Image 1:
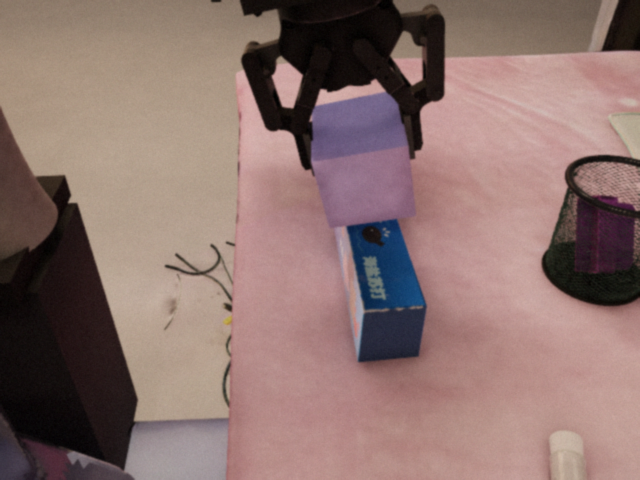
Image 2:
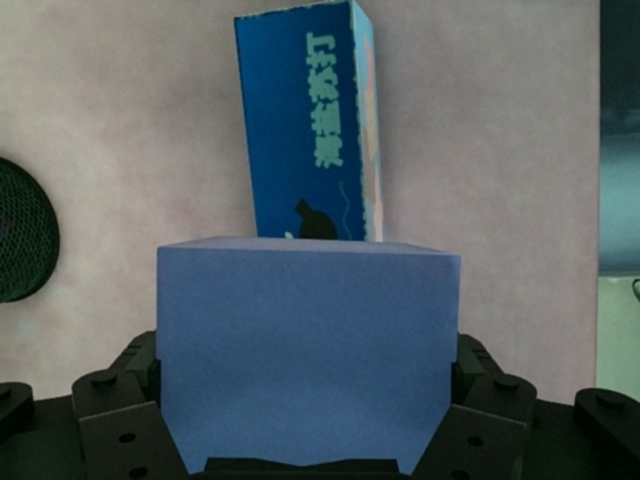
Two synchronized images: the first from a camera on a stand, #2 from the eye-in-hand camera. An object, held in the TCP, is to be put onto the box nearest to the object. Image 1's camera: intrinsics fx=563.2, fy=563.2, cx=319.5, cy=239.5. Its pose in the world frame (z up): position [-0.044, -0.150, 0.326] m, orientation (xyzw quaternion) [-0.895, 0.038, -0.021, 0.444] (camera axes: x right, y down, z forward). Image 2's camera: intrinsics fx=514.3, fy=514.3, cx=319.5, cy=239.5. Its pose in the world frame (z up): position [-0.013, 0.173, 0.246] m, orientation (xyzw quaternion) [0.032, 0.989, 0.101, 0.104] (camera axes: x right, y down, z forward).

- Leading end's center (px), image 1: x=369, y=192
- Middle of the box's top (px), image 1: x=371, y=220
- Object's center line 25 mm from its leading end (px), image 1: x=365, y=170
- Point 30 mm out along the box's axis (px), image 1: x=373, y=190
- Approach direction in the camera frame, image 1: [0.00, 0.80, 0.60]
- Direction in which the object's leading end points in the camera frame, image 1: [0.20, 0.66, 0.72]
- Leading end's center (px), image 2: x=308, y=335
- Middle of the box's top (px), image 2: x=315, y=286
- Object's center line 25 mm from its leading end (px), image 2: x=307, y=352
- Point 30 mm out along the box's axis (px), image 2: x=297, y=311
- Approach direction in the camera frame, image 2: [0.20, -0.21, 0.96]
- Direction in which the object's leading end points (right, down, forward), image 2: [-0.01, -0.03, 1.00]
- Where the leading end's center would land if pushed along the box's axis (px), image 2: x=319, y=316
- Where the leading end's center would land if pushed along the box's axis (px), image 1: x=368, y=212
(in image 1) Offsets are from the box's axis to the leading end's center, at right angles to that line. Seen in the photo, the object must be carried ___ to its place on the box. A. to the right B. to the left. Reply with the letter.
A
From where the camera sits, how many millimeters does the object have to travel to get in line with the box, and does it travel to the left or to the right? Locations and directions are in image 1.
3 mm, to the right
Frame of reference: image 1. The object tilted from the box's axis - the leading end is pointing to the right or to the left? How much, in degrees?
11° right
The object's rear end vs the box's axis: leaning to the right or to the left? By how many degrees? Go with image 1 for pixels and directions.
11° left
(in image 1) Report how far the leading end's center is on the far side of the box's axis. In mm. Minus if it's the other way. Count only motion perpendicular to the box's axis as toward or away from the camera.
+12
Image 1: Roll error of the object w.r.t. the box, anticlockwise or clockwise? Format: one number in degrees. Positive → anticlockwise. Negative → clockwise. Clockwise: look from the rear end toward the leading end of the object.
-6
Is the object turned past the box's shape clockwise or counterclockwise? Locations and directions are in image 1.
clockwise
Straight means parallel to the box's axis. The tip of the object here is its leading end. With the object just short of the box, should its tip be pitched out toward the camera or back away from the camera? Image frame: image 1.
Out toward the camera
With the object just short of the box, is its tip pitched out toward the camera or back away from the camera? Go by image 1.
Back away from the camera
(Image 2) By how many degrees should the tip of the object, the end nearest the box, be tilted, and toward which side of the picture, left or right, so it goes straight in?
12° to the right
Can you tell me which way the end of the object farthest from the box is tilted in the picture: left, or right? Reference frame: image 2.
Right
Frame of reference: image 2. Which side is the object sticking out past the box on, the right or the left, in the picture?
right
